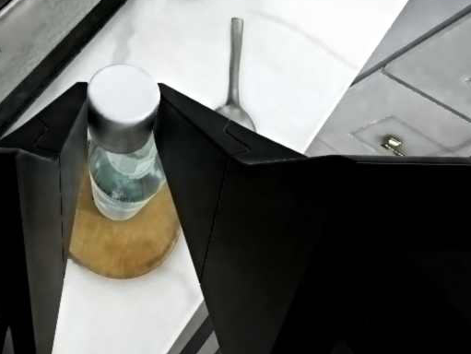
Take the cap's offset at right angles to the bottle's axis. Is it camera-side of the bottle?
No.
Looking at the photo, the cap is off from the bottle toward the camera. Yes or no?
No
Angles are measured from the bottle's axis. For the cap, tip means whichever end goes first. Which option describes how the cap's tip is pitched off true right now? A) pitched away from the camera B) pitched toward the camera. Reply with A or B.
B
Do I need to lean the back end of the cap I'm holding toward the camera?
Yes.
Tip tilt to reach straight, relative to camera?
10° away from the camera.
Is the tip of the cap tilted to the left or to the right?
The tip is tilted to the right.
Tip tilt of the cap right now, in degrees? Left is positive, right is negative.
-2°
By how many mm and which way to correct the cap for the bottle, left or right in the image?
7 mm right
